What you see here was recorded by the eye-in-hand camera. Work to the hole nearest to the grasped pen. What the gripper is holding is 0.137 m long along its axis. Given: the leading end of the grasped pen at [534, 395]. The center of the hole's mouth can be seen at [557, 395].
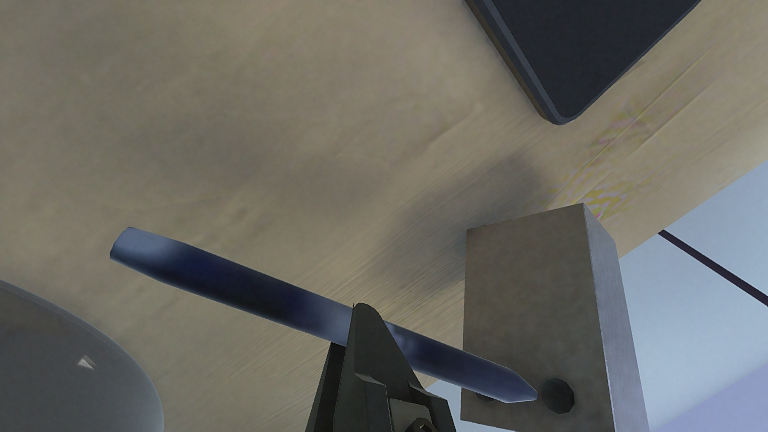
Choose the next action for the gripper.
Tilt the grasped pen's back end 5 degrees toward the bottom of the picture and 19 degrees to the near side, pivoting on its leading end. Move the grasped pen 0.0016 m toward the top of the picture and 0.0017 m to the near side. Then guide it straight in.
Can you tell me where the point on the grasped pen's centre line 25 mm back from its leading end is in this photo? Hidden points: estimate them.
[480, 375]
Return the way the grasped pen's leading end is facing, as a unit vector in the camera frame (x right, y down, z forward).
[0.86, 0.42, 0.28]
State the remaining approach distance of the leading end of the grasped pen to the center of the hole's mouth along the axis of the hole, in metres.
0.0167 m
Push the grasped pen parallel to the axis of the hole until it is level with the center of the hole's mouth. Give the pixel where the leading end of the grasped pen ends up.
[552, 399]
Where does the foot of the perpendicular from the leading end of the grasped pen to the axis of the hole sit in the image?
[539, 391]
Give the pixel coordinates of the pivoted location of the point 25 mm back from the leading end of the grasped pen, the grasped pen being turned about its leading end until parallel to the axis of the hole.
[500, 387]
